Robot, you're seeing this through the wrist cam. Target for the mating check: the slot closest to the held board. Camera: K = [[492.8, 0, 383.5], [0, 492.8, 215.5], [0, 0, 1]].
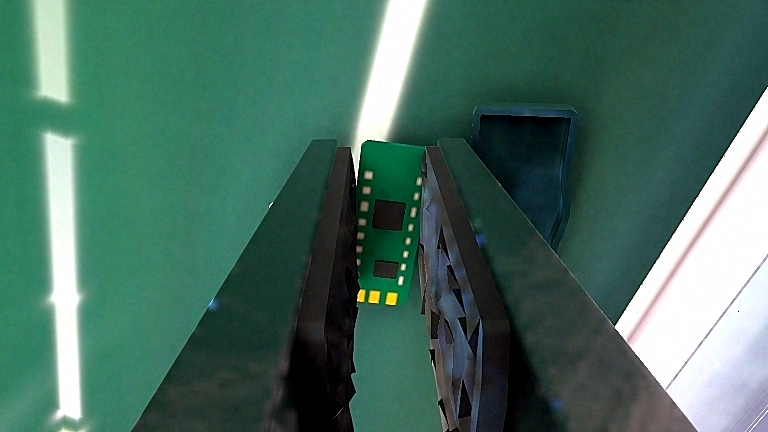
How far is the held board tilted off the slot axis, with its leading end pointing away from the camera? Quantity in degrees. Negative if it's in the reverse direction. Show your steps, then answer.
If it were straight, the held board would be seen about 29° from end-on
It's seen about 29° from end-on
Its back end leans 29 - 29 = 0°
=> 0
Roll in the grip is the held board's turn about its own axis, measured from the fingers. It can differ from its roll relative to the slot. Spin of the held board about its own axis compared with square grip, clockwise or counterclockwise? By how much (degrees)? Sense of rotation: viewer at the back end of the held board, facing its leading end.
clockwise, 8°
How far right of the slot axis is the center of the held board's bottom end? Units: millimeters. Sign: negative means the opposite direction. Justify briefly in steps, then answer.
Leading end at [385, 227], slot at [514, 210]
Gap along the axis ≈ 4.7 mm
Pushed straight in, it lands at [390, 215]
Its miss has a component of 121.3 px left
Scale that way ≈ 6.1 px/mm
Offset = 121.3 / 6.1 = 19.9 mm
=> -19.9
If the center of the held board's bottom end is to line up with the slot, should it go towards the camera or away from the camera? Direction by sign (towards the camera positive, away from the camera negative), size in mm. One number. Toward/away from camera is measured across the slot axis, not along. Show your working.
Leading end at [385, 227], slot at [514, 210]
Gap along the axis ≈ 4.7 mm
Pushed straight in, it lands at [390, 215]
Its miss has a component of 23.0 px away from the camera
Scale that way ≈ 5.48 px/mm
Offset = 23.0 / 5.48 = 4.2 mm
=> 4.2
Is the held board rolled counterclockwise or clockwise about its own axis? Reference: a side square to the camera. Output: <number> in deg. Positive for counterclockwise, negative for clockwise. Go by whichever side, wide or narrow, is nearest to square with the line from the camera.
-10
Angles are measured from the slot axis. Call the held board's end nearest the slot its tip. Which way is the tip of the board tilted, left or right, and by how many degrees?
Left, 12 degrees
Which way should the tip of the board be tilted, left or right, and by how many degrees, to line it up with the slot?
Right, 12 degrees
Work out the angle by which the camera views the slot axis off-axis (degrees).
25°
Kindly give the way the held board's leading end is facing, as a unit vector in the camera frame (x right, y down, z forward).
[-0.02, -0.46, 0.89]
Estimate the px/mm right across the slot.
6.4
